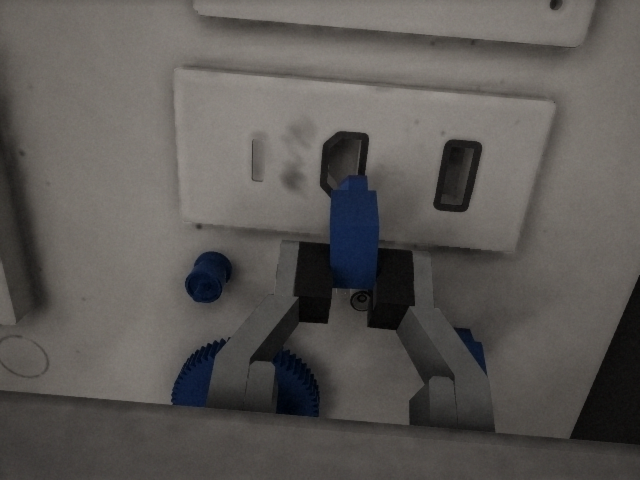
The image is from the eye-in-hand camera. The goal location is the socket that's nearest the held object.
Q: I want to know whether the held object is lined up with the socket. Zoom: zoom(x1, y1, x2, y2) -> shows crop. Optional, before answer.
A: zoom(240, 100, 430, 290)
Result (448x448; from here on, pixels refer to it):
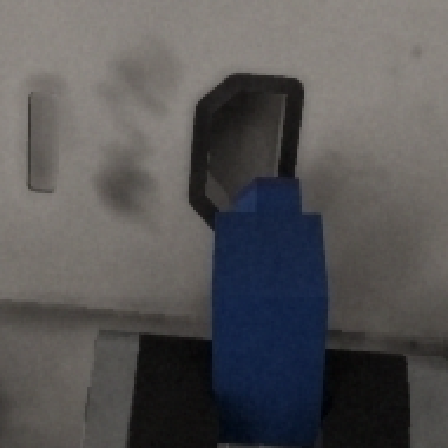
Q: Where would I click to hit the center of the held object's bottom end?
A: [265, 238]
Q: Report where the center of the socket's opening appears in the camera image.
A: [244, 159]
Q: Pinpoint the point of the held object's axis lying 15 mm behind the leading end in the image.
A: [266, 308]
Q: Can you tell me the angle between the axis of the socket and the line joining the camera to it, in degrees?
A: 16
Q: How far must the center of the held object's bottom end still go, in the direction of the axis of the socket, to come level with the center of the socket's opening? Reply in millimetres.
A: 14.5 mm
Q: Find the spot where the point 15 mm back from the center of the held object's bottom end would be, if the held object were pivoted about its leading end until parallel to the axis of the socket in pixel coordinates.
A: [267, 283]
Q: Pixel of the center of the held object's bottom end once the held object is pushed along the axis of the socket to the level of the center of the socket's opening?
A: [264, 202]
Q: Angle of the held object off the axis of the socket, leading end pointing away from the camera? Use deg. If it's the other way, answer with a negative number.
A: -13
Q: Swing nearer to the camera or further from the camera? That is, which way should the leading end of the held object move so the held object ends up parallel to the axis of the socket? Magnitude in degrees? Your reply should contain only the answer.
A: 13° further
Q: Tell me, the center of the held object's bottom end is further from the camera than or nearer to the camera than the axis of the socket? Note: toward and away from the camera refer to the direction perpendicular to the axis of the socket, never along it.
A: further
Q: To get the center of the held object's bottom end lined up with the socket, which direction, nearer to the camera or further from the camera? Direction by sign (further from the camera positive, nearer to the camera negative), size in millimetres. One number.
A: -6.2
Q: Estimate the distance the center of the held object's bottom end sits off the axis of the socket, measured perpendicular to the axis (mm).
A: 6.8
